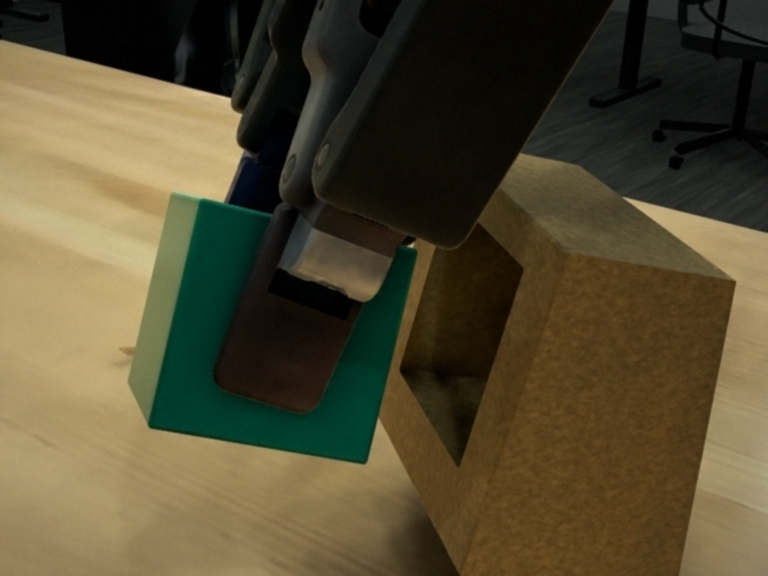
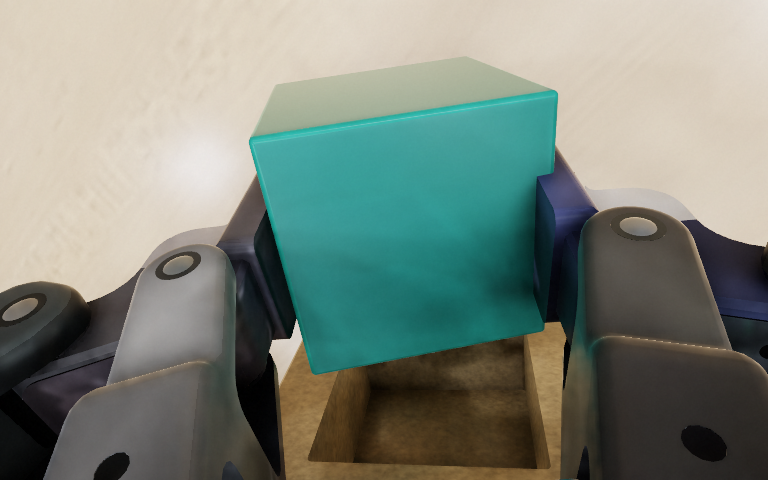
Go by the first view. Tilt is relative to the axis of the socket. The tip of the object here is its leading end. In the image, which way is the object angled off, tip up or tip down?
Tip down
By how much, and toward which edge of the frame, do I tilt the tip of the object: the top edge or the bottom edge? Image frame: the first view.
4° toward the top edge
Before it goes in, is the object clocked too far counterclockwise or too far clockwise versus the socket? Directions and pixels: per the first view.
counterclockwise
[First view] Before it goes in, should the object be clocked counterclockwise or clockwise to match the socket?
clockwise
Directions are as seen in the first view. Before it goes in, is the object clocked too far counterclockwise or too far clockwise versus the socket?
counterclockwise
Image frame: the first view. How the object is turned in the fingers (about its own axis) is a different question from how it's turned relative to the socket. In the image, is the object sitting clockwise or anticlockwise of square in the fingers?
anticlockwise
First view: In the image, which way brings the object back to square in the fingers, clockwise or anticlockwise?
clockwise
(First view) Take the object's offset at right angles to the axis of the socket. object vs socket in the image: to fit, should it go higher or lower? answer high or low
high
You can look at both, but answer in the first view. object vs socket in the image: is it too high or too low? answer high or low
low
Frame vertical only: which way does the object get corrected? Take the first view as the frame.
Toward the top
